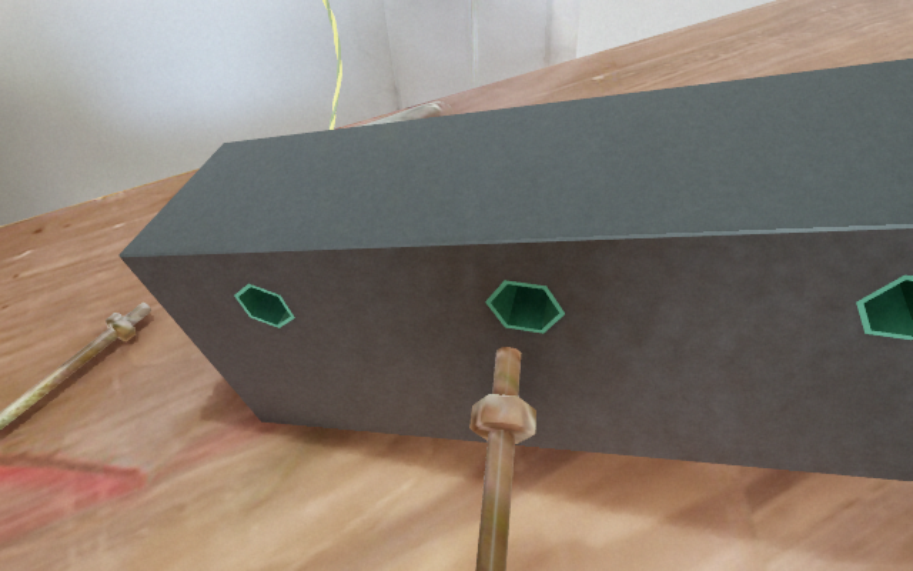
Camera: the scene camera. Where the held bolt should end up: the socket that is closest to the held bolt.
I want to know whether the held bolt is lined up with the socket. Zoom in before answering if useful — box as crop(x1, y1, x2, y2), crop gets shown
crop(330, 130, 740, 540)
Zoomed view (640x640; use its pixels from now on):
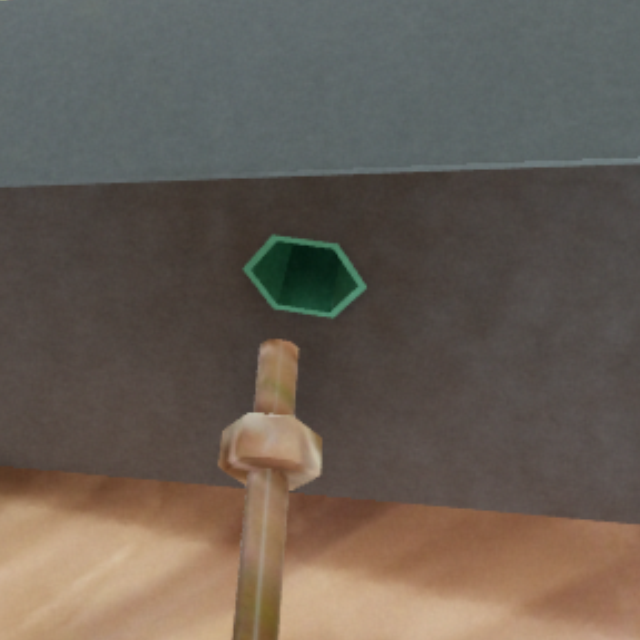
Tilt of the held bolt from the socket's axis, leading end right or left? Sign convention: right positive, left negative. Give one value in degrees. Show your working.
Leading end at [279, 348]
30 mm back along its center line: [256, 627]
If it were straight, that would be at [216, 603]
The difference has a component of 44.7 px right
At about 10.7 px/mm, that's 44.7 / 10.7 = 4.2 mm
Its tail end leans asin(4.2 / 30) = 8° that way, so its leading end points left
Answer: -8
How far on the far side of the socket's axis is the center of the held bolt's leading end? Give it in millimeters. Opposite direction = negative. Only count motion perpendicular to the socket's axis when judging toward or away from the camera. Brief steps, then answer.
Leading end at [279, 348], socket at [304, 277]
Gap along the axis ≈ 15.5 mm
Pushed straight in, it lands at [302, 251]
Its miss has a component of 25.2 px toward the camera
Scale that way ≈ 5.28 px/mm
Offset = 25.2 / 5.28 = 4.8 mm
Answer: -4.8
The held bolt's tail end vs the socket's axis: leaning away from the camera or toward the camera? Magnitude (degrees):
away, 9°
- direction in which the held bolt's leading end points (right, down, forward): [0.12, -0.83, 0.55]
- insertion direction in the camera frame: [0.25, -0.71, 0.66]
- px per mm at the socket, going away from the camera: 5.1
